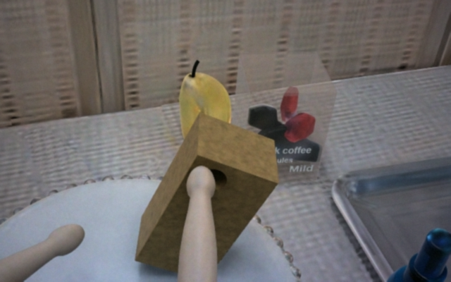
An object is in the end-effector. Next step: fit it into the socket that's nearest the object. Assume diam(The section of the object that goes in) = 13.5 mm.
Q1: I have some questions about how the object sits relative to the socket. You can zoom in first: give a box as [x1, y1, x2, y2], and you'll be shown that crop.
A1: [130, 130, 260, 260]
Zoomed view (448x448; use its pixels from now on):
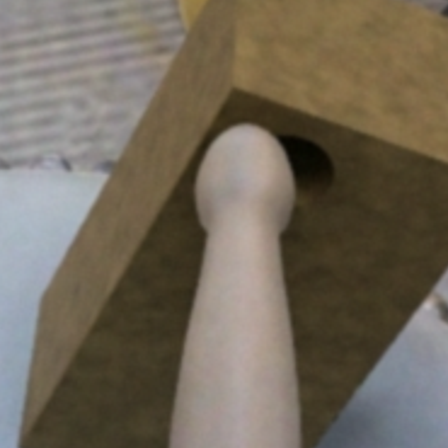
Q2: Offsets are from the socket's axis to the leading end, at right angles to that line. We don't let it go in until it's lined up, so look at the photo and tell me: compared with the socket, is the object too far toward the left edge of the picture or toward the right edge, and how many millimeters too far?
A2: Toward the left edge, 5 mm
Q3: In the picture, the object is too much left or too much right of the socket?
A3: Too much left
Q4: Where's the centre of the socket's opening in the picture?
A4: [284, 172]
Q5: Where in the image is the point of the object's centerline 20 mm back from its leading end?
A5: [243, 240]
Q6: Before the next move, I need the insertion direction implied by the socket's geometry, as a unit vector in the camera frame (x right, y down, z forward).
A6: [0.00, -0.64, 0.77]
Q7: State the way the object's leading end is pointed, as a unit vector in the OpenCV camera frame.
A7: [-0.01, -0.64, 0.77]
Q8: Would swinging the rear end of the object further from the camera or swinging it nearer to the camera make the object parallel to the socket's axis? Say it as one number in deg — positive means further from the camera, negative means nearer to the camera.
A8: -0.4
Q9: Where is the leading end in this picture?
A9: [247, 137]
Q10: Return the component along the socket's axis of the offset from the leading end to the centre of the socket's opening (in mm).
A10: 1 mm
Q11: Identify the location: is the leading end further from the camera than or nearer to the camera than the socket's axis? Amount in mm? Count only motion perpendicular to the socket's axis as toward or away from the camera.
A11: Nearer, 7 mm
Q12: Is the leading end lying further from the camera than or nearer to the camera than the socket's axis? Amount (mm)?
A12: Nearer, 7 mm
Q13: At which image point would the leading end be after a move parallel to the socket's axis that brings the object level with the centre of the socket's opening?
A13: [247, 133]
